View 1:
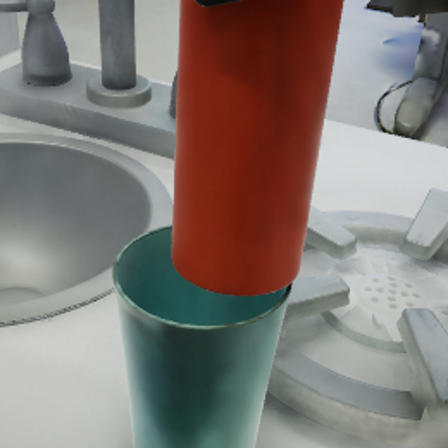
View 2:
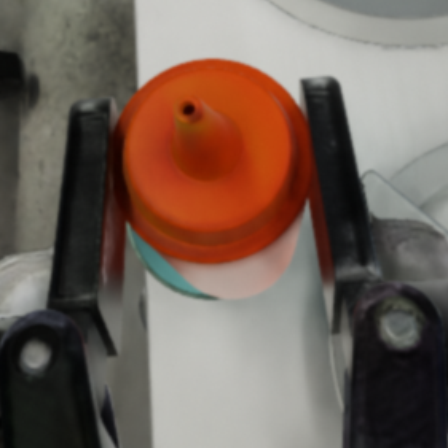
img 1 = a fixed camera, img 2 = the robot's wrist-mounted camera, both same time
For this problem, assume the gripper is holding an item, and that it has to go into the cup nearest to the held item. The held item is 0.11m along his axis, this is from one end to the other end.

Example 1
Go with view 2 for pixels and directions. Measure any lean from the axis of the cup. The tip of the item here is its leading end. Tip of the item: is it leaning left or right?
Left.

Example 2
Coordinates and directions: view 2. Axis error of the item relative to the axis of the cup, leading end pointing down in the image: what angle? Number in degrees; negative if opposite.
1

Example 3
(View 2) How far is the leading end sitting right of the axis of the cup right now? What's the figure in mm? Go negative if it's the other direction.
5

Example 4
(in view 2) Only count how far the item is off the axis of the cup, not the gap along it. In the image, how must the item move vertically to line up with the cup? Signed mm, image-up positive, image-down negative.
+7 mm
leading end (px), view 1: [235, 261]
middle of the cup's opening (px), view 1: [203, 269]
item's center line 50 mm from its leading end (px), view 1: [254, 72]
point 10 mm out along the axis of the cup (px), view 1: [205, 238]
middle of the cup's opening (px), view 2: [211, 205]
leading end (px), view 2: [231, 229]
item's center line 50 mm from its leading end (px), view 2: [221, 193]
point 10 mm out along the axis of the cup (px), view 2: [206, 199]
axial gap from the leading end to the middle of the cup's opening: 2 mm
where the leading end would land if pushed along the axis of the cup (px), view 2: [232, 230]
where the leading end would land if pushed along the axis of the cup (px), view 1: [235, 267]

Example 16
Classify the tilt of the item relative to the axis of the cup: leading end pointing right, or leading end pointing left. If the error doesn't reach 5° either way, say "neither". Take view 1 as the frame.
neither

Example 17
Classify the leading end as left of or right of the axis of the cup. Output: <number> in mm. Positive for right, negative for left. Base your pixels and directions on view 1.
8

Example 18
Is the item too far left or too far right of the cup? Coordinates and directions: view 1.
right
